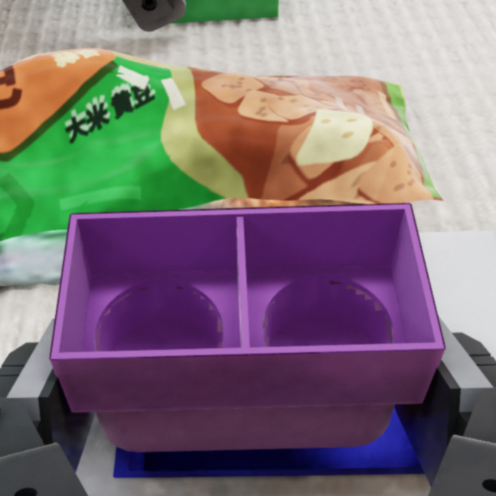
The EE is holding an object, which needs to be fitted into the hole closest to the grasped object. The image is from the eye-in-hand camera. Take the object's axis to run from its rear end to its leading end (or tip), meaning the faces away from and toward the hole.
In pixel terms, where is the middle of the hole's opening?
x=283, y=398

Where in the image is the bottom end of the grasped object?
x=243, y=386

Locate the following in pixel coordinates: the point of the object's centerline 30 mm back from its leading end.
x=242, y=306

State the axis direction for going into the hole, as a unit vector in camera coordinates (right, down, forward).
[0.05, 0.70, 0.71]

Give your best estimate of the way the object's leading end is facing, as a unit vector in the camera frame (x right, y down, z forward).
[0.04, 0.63, 0.77]

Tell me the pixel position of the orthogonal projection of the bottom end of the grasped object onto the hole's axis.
x=283, y=387

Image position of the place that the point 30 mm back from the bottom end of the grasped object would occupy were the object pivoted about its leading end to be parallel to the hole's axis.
x=240, y=293

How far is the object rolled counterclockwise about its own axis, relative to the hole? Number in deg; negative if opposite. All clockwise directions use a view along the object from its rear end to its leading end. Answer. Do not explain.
1

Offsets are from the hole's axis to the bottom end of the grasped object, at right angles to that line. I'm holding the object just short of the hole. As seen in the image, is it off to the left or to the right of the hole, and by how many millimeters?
To the left, 8.5 mm

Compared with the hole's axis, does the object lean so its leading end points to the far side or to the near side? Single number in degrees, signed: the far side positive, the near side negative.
6

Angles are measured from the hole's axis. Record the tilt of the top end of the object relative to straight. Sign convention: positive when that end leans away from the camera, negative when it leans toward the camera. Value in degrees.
-6°

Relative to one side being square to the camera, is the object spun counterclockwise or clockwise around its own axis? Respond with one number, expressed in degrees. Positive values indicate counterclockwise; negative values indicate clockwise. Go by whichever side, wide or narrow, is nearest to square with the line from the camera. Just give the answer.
2
